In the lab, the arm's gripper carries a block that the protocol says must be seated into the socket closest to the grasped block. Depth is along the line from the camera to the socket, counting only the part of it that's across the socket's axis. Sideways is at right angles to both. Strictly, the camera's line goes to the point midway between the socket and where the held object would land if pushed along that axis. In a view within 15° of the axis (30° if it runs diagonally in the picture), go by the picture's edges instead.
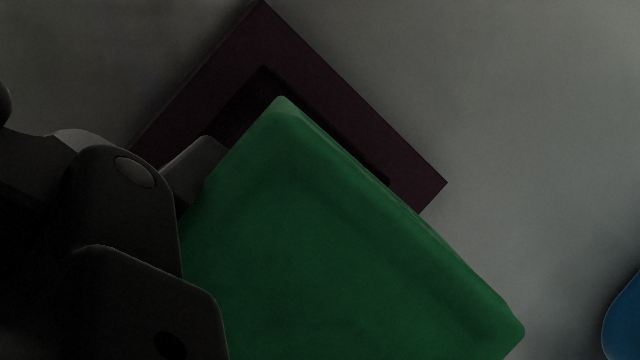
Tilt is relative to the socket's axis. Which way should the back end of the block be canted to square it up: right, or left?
It should be canted right.
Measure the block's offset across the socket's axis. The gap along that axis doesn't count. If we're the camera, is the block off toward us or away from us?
away from us
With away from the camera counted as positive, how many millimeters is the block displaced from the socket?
2.1 mm
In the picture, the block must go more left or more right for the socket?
More right
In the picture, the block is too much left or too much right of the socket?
Too much left
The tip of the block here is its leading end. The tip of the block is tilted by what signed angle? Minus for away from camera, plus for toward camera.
-8°
